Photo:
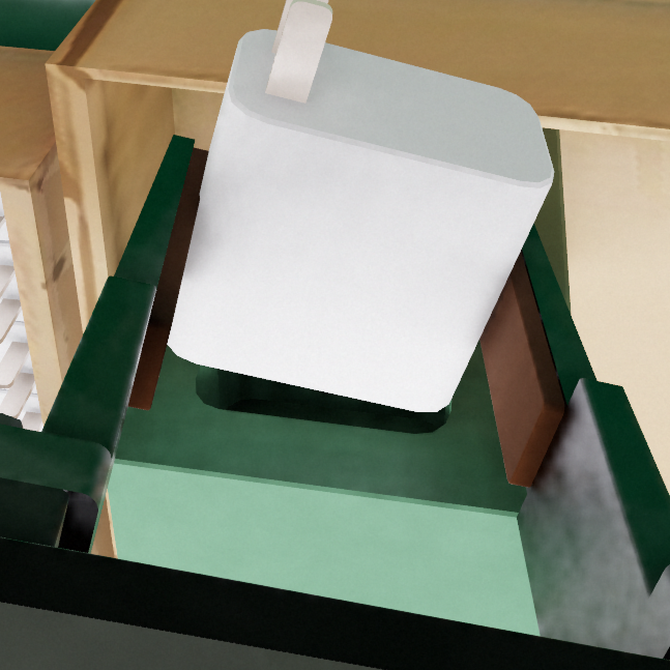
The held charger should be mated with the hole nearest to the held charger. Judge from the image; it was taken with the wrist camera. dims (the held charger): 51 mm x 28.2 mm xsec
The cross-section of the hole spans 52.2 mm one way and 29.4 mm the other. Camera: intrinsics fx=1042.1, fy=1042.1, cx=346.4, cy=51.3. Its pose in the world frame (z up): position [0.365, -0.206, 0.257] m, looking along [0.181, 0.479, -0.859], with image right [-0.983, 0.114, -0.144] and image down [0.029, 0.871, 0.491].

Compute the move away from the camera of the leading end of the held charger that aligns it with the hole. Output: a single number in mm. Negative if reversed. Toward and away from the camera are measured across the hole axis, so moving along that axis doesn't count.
20

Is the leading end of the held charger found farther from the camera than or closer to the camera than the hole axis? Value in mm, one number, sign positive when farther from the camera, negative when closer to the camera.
-20

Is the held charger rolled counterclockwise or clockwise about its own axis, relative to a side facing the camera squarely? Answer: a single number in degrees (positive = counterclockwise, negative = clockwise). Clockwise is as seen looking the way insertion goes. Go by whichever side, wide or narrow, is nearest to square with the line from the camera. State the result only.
12

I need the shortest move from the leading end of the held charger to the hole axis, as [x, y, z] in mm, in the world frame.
[0.0, 0.0, -20.3]

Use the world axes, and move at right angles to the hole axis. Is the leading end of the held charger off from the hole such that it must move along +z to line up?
No

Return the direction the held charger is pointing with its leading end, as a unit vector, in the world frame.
[0.38, 0.92, 0.06]

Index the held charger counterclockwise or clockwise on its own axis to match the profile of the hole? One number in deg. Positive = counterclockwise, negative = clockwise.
-7

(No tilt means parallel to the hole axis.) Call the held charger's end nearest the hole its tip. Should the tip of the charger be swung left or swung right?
It should be swung right.

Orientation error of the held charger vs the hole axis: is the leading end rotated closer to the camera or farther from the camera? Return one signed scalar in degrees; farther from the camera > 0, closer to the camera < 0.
-1

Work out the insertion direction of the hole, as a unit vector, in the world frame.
[0.13, 0.99, 0.00]

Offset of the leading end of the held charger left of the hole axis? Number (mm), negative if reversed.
3
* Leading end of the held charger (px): (310, 331)
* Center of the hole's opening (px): (327, 365)
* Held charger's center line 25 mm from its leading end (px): (350, 223)
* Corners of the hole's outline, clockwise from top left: (222, 301), (456, 328), (449, 438), (186, 405)
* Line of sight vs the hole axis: 43°
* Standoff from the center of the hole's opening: 30 mm
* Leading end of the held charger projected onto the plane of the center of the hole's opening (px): (310, 444)
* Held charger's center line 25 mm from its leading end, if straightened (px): (310, 220)
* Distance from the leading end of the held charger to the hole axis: 20 mm
